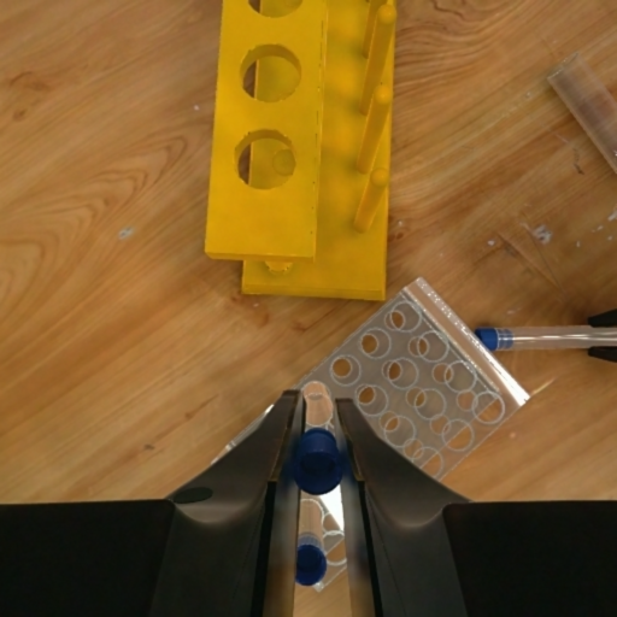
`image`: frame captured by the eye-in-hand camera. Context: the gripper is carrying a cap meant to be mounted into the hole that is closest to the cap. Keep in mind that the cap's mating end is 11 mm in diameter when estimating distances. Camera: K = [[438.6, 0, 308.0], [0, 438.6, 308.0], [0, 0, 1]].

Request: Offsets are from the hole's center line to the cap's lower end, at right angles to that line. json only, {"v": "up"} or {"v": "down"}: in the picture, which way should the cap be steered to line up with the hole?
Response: {"v": "up"}
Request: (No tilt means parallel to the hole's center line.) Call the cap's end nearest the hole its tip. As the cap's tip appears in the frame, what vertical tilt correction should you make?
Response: Tip tilted down
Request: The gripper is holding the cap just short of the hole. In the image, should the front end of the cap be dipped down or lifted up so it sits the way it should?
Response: down
